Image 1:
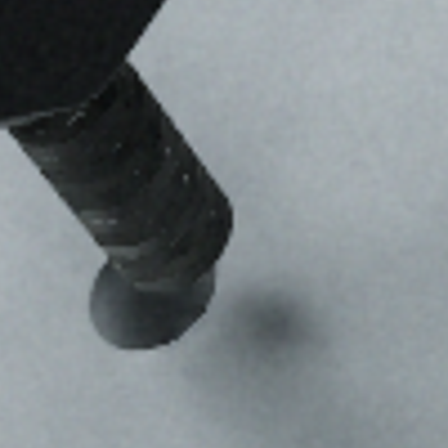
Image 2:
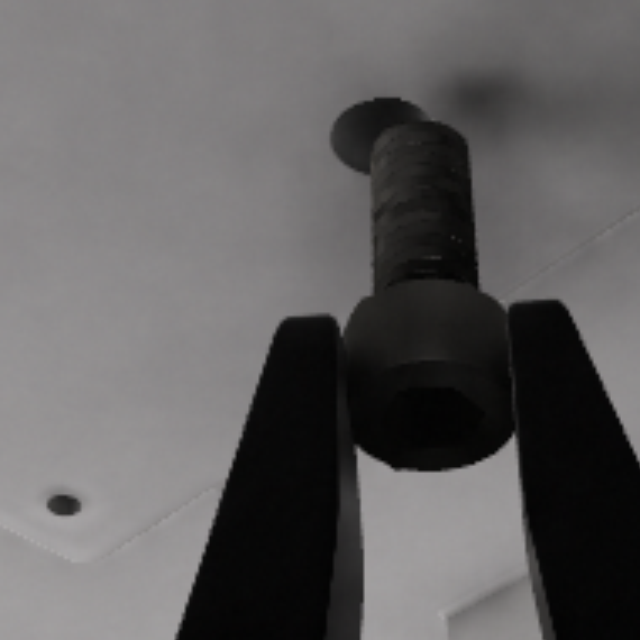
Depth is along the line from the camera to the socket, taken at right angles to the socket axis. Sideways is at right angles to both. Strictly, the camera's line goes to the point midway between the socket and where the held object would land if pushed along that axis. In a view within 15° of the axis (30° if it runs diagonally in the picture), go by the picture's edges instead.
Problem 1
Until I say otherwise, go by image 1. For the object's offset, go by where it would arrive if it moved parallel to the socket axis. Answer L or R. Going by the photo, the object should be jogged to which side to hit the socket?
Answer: L
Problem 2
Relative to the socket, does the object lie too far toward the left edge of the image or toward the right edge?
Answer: It lies too far toward the right edge.
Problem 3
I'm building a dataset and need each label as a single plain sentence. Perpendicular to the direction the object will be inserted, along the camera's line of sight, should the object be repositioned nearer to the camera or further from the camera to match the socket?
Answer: It should be repositioned further from the camera.
